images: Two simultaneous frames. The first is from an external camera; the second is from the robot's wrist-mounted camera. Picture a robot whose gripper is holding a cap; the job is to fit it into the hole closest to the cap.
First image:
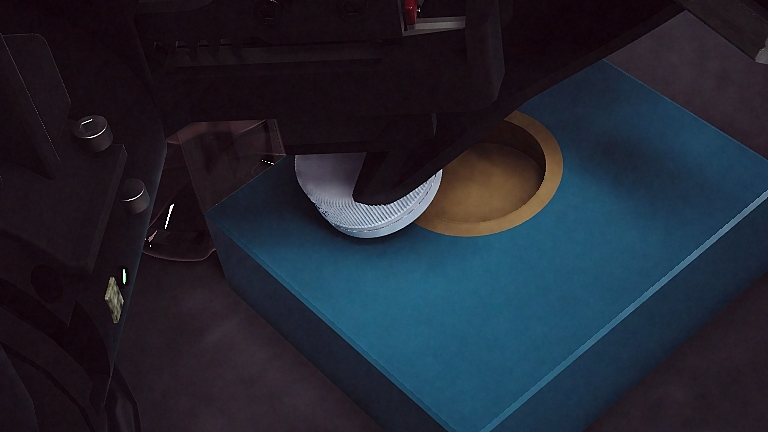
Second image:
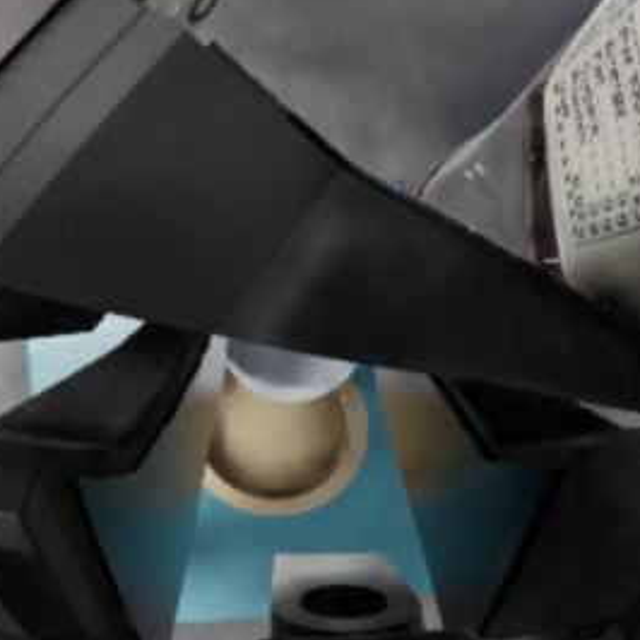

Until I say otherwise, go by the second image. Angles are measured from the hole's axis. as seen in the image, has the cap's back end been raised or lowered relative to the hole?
it's been raised.

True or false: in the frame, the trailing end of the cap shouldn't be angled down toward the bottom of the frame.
False

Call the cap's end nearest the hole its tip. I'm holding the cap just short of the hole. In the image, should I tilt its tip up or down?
Up

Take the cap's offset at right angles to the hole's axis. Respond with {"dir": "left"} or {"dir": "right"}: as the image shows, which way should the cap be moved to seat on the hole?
{"dir": "left"}

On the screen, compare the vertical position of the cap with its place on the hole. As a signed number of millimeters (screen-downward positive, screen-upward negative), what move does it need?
+22 mm

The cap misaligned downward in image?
No
